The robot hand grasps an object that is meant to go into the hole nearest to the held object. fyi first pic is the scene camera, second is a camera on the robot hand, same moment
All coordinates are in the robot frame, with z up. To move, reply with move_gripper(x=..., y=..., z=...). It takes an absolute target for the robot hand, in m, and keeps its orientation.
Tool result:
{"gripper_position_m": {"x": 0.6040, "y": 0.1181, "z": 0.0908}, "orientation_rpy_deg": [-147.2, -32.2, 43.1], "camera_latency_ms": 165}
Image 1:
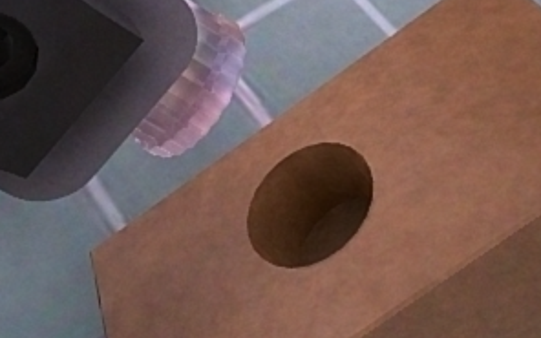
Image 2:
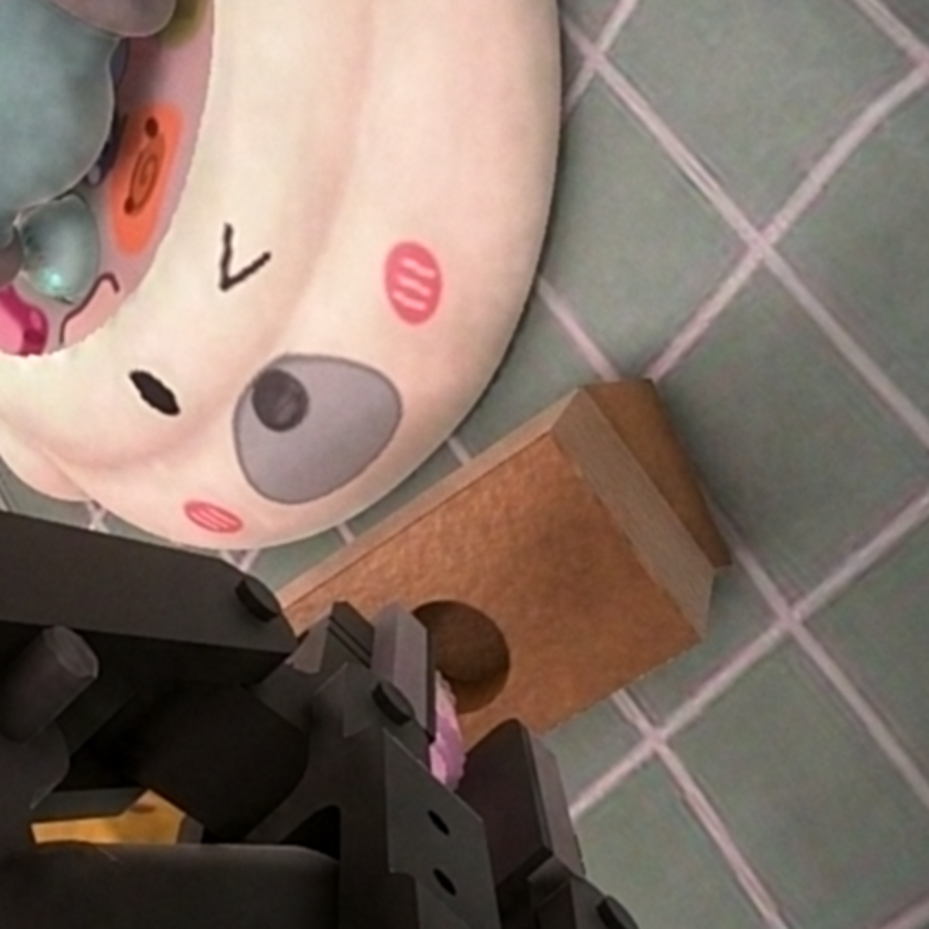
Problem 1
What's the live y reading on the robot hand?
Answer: 0.1181 m
